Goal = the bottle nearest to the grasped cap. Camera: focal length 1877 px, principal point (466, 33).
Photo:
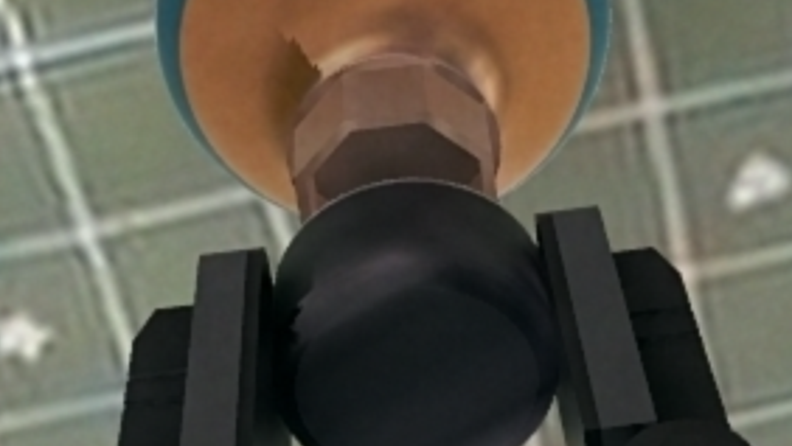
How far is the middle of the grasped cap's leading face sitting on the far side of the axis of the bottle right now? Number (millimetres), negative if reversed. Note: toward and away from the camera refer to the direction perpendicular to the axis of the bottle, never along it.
3.0
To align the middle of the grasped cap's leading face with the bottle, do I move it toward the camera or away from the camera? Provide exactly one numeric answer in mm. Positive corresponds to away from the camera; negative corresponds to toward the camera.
-3.0
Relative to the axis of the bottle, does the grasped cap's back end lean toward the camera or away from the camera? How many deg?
4 degrees away
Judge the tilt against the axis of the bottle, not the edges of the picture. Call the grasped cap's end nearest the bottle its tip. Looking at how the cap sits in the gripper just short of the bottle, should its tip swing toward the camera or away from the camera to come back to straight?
Its tip should swing 4° away from the camera.
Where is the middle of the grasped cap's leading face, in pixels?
(409, 283)
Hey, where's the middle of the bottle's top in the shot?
(399, 202)
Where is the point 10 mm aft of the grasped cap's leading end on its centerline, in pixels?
(413, 340)
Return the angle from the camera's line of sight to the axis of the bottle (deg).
31
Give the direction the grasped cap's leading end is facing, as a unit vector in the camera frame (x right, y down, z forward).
[-0.07, -0.49, 0.87]
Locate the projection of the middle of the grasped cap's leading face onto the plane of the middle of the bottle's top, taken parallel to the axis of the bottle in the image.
(405, 224)
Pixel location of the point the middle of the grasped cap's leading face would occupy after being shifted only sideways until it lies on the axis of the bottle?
(403, 260)
